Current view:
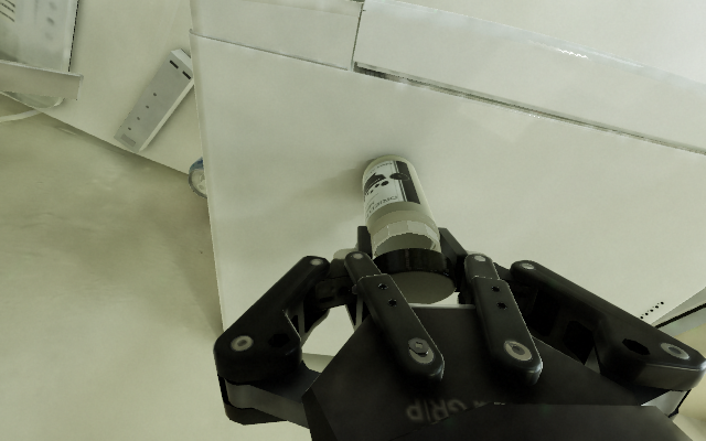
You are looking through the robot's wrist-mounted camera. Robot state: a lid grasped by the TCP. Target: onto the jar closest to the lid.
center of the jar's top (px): x=405, y=258
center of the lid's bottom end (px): x=408, y=270
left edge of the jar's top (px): x=371, y=264
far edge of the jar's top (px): x=410, y=281
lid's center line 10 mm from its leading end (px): x=410, y=288
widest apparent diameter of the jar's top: 72 px
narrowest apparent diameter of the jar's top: 50 px
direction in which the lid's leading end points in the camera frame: [0.02, -0.79, 0.61]
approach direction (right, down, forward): [0.00, -0.60, 0.80]
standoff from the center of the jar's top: 0.62 cm
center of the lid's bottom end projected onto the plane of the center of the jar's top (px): x=406, y=261
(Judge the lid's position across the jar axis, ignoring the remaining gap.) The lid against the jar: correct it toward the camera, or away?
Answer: toward the camera
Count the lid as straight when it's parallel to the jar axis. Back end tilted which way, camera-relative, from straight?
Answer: Away from the camera.
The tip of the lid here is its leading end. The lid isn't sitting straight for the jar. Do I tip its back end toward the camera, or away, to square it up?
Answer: Toward
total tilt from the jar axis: 15°
